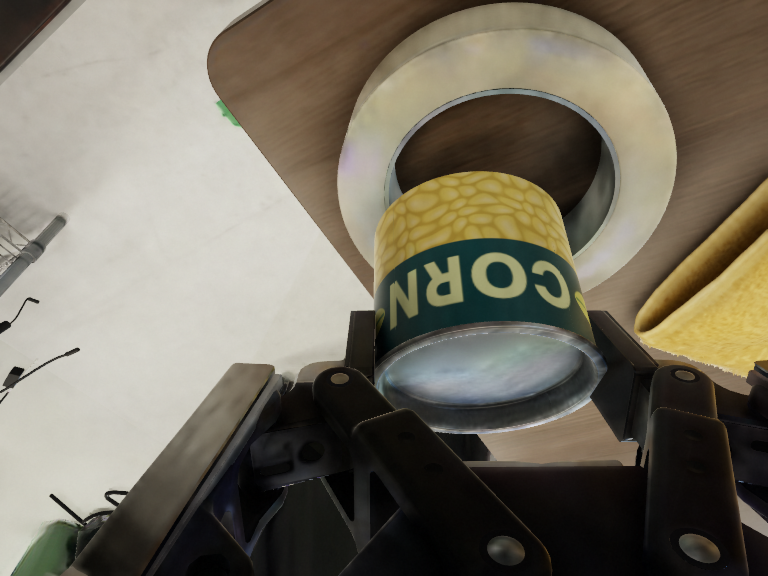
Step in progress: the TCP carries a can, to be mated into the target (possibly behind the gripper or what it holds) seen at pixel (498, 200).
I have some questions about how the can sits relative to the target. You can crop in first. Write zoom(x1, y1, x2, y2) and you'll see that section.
zoom(290, 0, 750, 460)
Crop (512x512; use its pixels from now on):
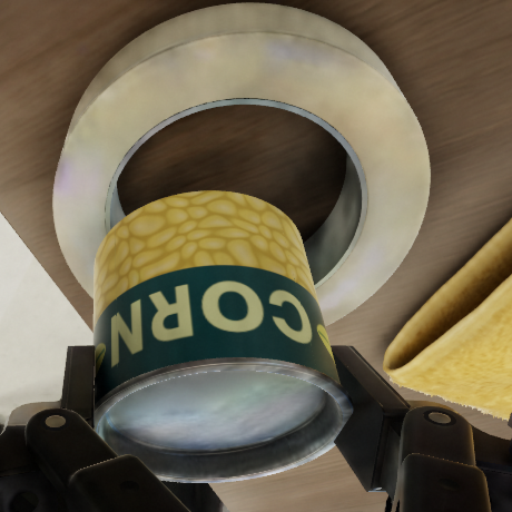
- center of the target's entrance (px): [231, 222]
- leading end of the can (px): [196, 267]
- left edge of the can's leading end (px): [95, 279]
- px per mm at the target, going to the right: 3.3
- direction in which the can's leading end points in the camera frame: [0.00, -0.80, 0.59]
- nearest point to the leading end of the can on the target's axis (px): [233, 246]
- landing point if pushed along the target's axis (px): [196, 244]
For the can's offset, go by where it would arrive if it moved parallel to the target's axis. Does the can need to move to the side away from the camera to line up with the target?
No
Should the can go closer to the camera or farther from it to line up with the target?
Closer
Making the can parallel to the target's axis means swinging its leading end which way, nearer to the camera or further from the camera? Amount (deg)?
further, 12 deg
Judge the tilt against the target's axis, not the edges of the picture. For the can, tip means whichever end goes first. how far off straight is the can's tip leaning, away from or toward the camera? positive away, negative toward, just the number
-12°
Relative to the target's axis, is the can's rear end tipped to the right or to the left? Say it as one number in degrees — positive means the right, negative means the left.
4
